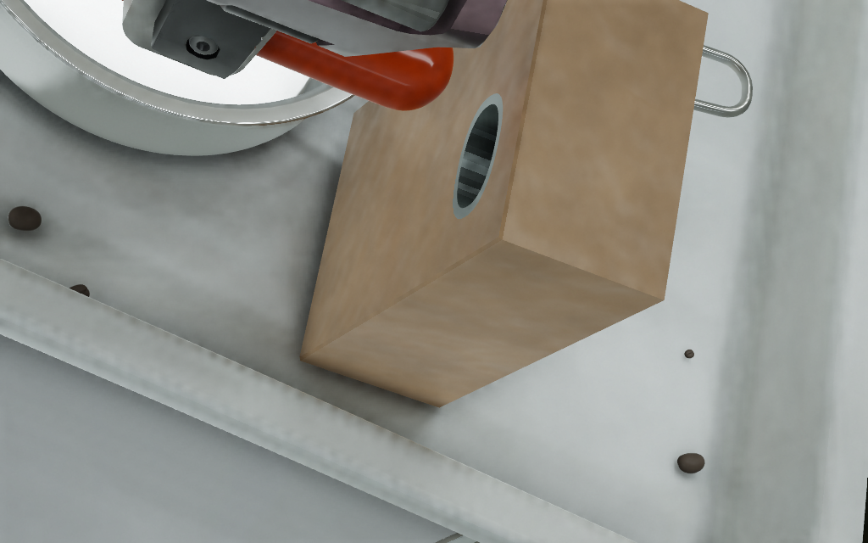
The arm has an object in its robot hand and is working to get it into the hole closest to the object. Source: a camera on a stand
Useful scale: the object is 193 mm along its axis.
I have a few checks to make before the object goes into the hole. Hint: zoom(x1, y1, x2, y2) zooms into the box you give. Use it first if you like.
zoom(330, 0, 650, 320)
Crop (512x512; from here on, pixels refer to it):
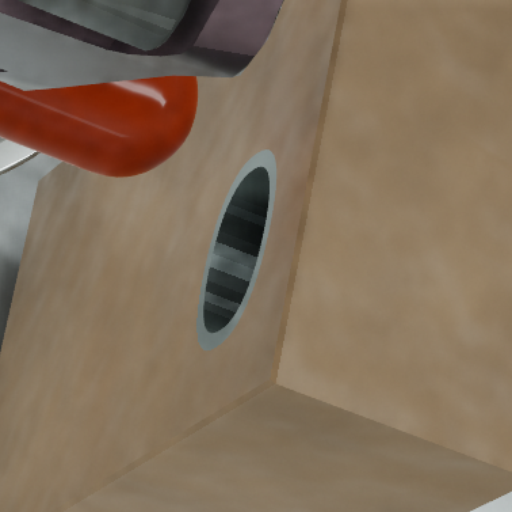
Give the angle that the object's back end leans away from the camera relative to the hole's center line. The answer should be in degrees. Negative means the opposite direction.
0
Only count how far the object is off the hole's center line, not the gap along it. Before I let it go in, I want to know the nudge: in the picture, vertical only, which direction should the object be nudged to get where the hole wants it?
Down
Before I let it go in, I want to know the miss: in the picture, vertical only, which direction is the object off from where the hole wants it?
Up
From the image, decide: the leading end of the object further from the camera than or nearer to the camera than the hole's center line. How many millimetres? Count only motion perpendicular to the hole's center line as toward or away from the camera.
further, 3 mm
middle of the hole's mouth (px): (236, 249)
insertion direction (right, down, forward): [0.88, 0.32, 0.35]
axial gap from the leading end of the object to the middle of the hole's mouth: 9 mm
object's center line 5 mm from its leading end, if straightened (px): (148, 104)
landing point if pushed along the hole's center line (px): (264, 151)
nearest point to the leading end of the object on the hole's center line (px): (161, 220)
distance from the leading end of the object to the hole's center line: 11 mm
